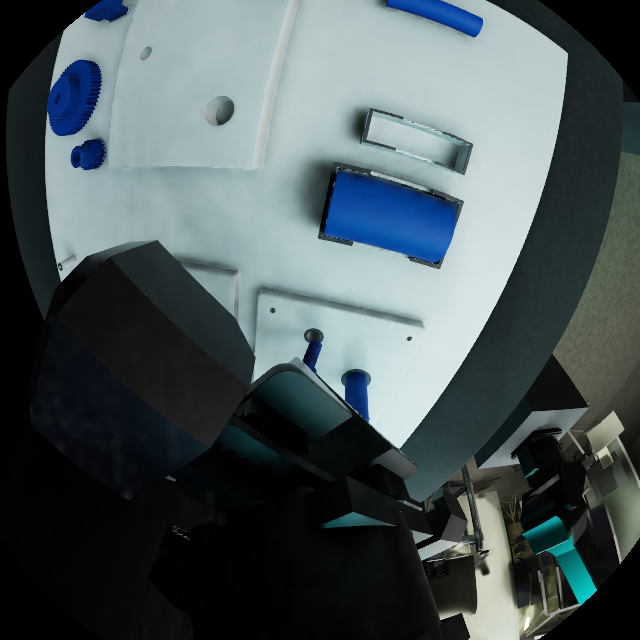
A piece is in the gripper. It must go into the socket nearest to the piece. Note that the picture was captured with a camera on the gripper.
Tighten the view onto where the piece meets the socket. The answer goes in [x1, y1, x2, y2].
[270, 270, 370, 370]
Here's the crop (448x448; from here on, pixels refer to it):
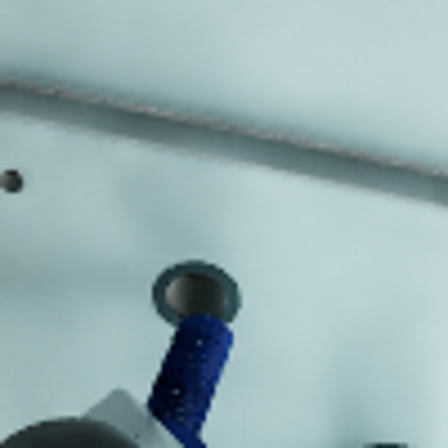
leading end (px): (205, 333)
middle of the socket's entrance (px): (196, 298)
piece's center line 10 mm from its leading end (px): (185, 386)
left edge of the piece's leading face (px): (177, 325)
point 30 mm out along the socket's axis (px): (171, 439)
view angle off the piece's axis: 49°
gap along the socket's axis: 0.92 cm
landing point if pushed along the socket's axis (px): (211, 294)

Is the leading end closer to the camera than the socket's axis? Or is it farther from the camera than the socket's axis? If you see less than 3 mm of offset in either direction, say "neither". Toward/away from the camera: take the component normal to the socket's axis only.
neither

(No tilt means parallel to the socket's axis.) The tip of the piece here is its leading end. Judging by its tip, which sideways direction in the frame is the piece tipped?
Right

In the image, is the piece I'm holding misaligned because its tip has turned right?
Yes

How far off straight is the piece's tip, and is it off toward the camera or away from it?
10°, toward the camera
